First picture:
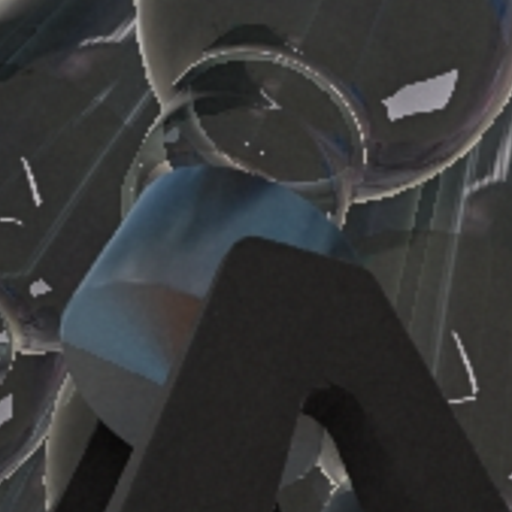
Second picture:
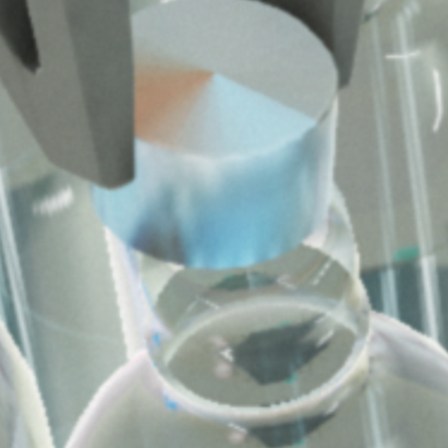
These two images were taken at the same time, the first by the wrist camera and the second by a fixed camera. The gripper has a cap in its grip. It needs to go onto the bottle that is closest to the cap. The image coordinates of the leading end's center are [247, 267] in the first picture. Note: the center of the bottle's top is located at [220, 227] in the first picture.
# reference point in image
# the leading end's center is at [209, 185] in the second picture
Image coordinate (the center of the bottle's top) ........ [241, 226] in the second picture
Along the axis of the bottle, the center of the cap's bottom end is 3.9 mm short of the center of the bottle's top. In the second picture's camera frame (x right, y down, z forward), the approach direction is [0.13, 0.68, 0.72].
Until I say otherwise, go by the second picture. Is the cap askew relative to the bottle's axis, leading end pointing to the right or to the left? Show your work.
Leading end at [209, 185]
10 mm back along its center line: [212, 119]
If it were straight, that would be at [199, 123]
The difference has a component of 13.3 px to the right
At about 8.84 px/mm, that's 13.3 / 8.84 = 1.5 mm
Its back end leans asin(1.5 / 10) = 9° that way, so its leading end points to the left
Answer: left

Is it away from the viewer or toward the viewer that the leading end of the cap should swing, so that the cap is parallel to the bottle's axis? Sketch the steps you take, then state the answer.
If it were straight, the cap would be seen about 45° from end-on
It's seen about 48° from end-on
Its back end leans 48 - 45 = 3° away from the viewer, so its leading end points toward the viewer
Answer: away

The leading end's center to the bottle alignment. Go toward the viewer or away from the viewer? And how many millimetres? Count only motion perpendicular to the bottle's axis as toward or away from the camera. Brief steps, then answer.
The second picture: leading end at [209, 185], bottle at [241, 226]
The first picture: leading end at [247, 267], bottle at [220, 227]
Let g be the gap along the axis, d the offset away from the second picture's camera, and s the offset to the right in the second picture
s ≈ -2.9 mm
In the second picture it looks 5.2 mm out along the axis: 0.7 g + 0.72 d = 5.2
In the first picture it looks 4.4 mm across the axis (right is positive): 0.8 d - 0.59 s = 4.4
Solving: g = 4.0 mm, d = 3.4 mm
Answer: toward, 3.4 mm
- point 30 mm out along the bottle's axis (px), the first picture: [120, 438]
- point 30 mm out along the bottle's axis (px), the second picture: [212, 38]
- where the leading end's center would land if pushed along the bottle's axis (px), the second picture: [213, 208]
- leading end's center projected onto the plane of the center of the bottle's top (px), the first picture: [257, 244]

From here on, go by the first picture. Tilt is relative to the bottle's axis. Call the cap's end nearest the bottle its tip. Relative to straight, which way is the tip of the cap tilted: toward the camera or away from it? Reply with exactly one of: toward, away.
toward

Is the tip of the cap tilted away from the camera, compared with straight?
No
